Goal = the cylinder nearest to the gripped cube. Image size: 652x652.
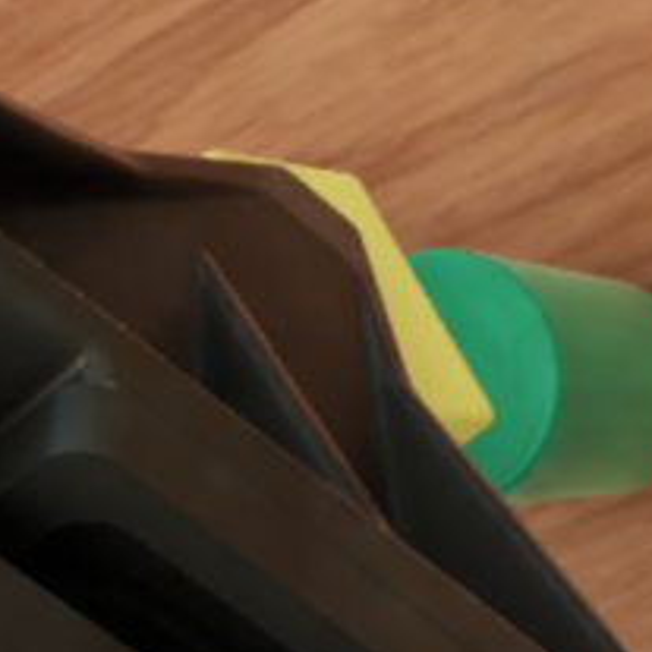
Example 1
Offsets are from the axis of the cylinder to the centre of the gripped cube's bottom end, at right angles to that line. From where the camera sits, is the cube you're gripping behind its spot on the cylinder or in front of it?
Behind
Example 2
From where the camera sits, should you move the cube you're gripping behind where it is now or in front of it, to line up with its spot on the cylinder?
In front
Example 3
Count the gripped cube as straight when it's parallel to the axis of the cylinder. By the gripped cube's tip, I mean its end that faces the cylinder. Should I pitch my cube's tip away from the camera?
Yes.
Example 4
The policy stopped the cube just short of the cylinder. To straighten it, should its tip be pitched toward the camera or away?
Its tip should be pitched away from the camera.
